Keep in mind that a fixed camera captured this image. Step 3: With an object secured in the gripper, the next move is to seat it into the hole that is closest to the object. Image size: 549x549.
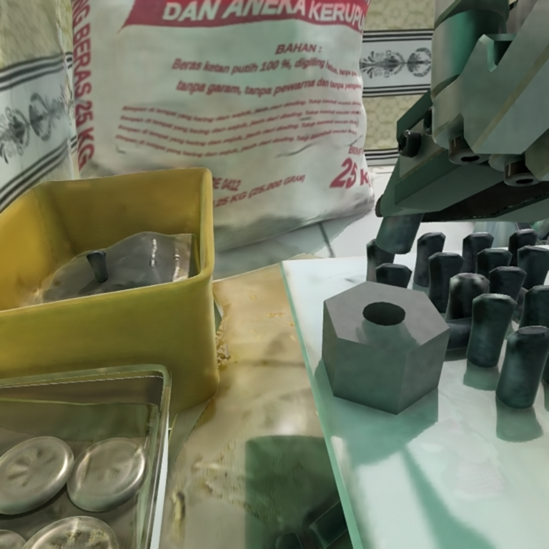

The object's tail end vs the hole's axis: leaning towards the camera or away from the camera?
away

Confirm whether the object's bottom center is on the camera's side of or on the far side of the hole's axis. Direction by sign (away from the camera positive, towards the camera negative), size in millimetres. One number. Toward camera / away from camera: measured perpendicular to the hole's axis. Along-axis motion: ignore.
6.9

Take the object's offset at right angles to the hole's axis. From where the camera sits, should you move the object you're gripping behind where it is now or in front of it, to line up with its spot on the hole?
In front

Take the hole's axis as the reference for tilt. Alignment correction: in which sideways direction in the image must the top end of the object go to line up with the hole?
Left

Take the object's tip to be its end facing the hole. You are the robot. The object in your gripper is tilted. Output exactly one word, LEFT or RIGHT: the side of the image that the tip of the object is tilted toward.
LEFT

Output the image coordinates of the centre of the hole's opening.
(383, 313)

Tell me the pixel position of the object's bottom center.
(392, 246)

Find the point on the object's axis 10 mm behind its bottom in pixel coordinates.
(402, 217)

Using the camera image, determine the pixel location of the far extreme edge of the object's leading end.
(392, 240)

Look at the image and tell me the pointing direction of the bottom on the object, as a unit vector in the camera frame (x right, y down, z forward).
[-0.19, 0.85, 0.49]

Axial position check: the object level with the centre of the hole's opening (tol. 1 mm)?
no
